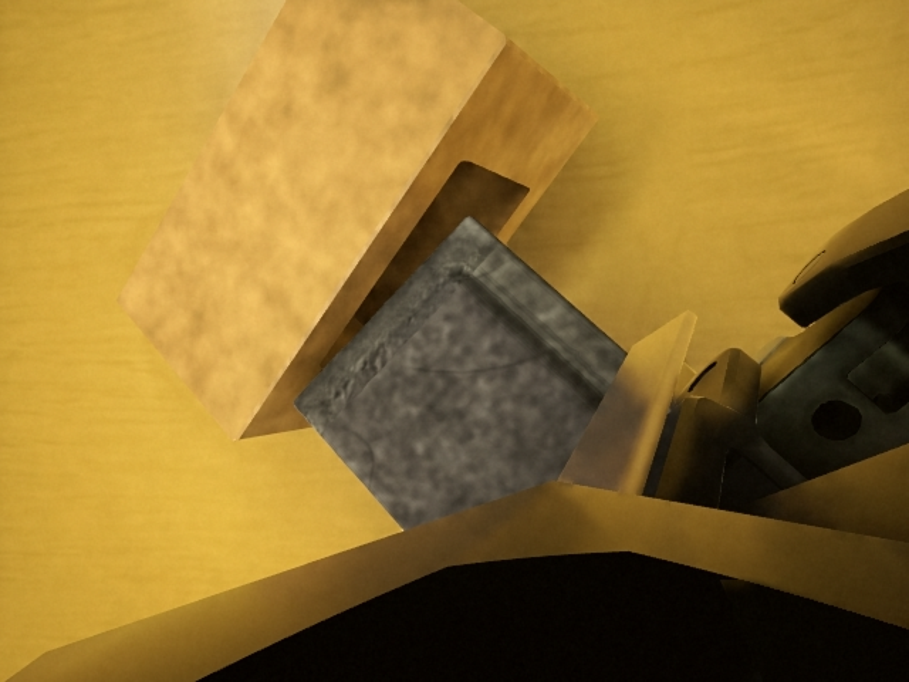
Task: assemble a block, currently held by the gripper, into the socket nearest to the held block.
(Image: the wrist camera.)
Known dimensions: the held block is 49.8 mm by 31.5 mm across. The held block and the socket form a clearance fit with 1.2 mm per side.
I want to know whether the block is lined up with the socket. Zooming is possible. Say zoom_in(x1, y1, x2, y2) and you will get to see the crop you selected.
zoom_in(160, 50, 620, 510)
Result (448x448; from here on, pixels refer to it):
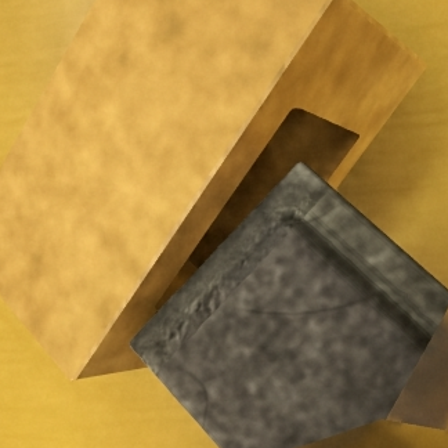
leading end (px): [237, 268]
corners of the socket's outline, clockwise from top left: [293, 105], [361, 135], [234, 307], [150, 312]
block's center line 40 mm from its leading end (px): [371, 402]
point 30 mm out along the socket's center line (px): [357, 311]
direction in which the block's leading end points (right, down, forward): [-0.67, -0.66, 0.34]
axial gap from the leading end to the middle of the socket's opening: 5.3 mm
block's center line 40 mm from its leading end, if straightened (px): [371, 400]
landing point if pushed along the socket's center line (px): [221, 252]
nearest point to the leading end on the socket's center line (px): [276, 235]
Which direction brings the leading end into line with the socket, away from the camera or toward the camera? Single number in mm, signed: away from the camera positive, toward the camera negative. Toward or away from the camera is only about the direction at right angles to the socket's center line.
2.9
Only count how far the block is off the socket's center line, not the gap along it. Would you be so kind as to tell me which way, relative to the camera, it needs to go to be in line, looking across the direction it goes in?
Away from the camera
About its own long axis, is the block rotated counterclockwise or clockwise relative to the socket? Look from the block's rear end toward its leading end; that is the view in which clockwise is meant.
clockwise
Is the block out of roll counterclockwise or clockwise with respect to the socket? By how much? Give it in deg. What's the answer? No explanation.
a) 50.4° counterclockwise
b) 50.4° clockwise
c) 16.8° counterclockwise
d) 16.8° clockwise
d
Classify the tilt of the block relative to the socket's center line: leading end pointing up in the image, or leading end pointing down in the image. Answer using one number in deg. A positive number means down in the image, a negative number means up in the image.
-0.4
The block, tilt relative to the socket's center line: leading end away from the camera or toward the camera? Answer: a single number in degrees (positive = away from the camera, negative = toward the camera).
-0.4
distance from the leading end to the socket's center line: 11.3 mm
